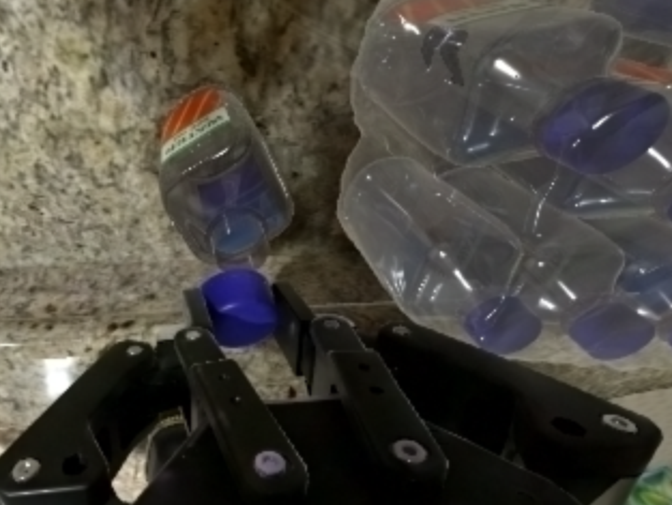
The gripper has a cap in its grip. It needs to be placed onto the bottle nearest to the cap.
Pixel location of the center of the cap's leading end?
(233, 294)
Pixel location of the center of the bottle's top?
(241, 253)
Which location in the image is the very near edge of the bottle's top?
(236, 229)
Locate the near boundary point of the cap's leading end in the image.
(225, 269)
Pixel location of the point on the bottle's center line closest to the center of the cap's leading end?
(252, 289)
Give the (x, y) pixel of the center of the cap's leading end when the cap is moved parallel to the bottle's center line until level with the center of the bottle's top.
(224, 258)
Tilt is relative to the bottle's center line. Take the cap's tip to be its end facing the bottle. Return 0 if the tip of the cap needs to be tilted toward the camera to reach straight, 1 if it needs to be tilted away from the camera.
1
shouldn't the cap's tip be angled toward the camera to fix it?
no
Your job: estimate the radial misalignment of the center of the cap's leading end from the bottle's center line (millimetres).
8 mm
